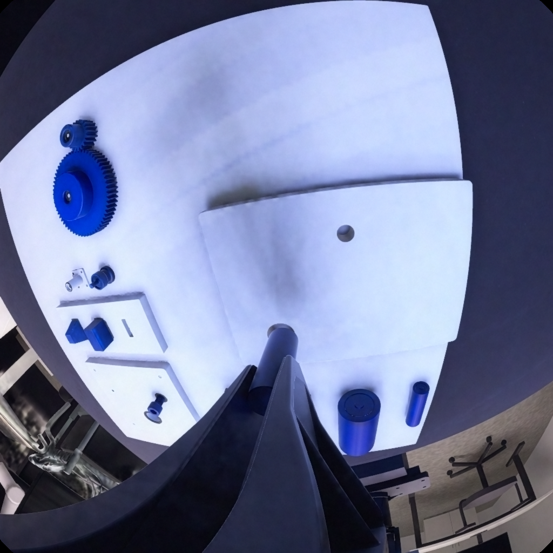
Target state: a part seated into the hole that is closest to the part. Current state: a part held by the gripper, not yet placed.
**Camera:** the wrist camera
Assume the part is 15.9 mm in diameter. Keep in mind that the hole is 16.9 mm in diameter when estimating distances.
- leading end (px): (283, 340)
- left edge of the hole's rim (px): (267, 332)
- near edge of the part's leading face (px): (285, 327)
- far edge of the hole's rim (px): (279, 345)
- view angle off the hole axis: 38 deg
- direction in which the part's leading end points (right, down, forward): [0.14, -0.25, 0.96]
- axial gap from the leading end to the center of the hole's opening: 0.0196 m
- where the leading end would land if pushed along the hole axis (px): (286, 320)
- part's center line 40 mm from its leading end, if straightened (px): (275, 399)

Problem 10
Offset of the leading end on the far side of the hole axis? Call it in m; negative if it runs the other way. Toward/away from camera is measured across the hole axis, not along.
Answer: -0.0115

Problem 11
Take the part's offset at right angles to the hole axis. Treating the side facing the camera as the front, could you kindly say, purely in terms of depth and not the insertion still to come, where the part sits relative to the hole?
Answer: In front of it

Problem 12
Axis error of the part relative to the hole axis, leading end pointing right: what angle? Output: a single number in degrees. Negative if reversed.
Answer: 3

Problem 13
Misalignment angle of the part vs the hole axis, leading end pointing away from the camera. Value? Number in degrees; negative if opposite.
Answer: 9

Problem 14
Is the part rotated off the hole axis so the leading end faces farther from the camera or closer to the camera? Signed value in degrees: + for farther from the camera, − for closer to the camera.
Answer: 9
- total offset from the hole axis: 0.0117 m
